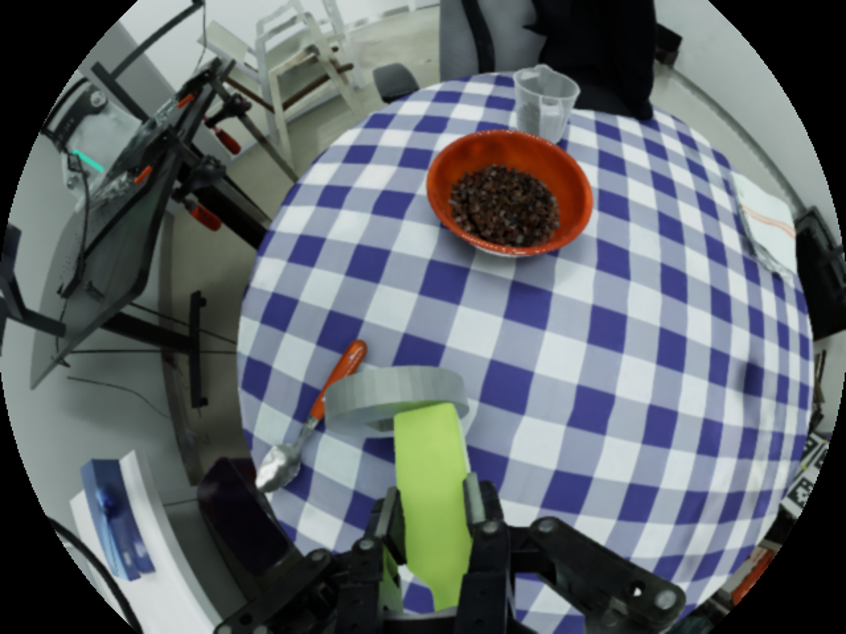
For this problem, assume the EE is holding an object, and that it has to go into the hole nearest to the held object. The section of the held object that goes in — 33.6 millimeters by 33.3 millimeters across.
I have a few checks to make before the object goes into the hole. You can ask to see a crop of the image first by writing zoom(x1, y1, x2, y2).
zoom(250, 310, 560, 620)
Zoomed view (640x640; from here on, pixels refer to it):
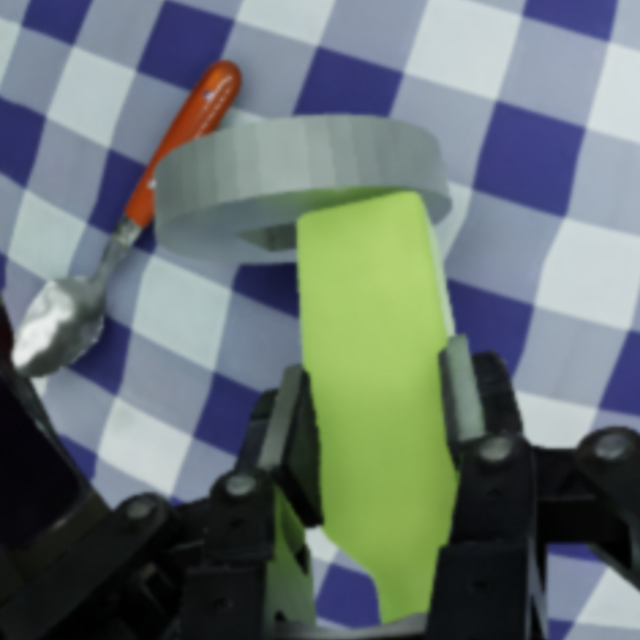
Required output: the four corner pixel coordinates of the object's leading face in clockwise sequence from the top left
(294, 211), (416, 184), (436, 237), (331, 260)
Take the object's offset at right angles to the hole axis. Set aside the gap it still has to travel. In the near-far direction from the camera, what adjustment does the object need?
Move it farther from the camera.
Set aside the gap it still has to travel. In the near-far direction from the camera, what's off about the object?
It's too near the camera.
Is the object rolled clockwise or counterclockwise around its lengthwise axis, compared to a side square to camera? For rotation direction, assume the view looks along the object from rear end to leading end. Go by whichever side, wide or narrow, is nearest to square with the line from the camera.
counterclockwise
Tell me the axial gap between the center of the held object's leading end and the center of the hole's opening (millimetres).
4 mm
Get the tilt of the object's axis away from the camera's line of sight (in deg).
62 degrees
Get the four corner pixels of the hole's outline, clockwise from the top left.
(229, 232), (348, 212), (372, 234), (270, 252)
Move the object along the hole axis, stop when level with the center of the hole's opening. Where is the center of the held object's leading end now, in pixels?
(367, 212)
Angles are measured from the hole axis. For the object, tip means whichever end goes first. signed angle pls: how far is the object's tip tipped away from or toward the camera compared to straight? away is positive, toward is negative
+15°
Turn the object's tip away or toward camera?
toward
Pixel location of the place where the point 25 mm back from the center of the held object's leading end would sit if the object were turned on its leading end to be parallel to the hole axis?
(384, 314)
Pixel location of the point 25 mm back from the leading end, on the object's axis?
(380, 309)
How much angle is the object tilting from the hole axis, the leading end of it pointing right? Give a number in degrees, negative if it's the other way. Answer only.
+3
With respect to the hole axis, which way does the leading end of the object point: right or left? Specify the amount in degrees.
right, 3 degrees
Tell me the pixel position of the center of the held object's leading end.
(369, 226)
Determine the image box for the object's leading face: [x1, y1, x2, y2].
[294, 184, 436, 260]
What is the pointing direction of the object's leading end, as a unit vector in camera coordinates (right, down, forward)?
[-0.09, -0.66, 0.75]
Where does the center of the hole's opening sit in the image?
(305, 234)
